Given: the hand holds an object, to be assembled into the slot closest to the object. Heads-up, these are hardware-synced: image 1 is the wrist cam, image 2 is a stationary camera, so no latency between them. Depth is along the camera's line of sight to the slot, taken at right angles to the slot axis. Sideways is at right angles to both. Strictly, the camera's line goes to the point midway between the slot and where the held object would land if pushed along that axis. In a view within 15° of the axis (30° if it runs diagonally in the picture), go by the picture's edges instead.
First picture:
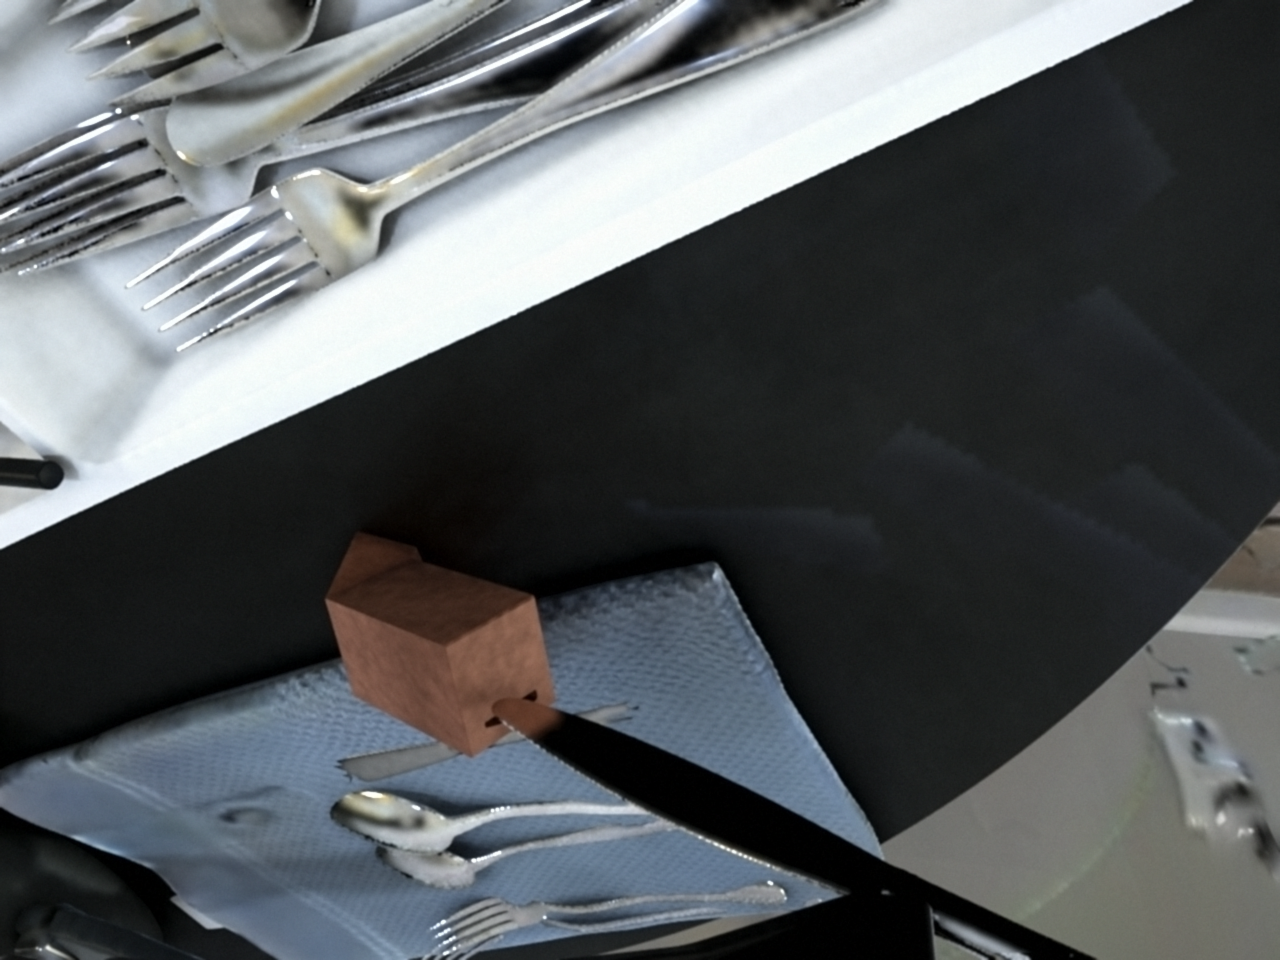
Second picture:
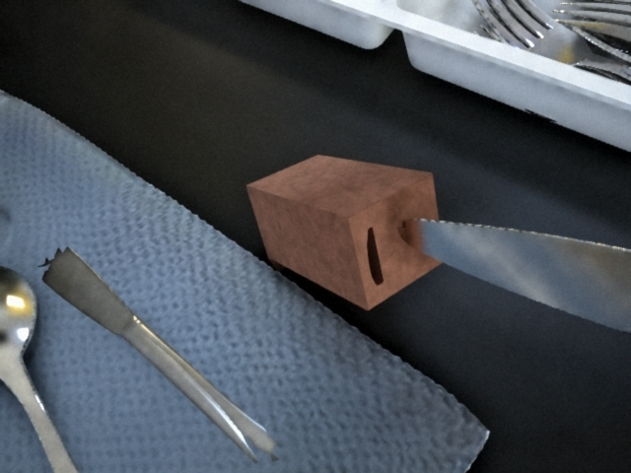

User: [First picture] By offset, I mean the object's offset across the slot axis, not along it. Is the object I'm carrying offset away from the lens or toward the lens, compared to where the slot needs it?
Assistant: It's offset toward the lens.
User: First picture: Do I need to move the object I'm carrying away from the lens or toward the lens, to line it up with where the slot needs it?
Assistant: I need to move it away from the lens.
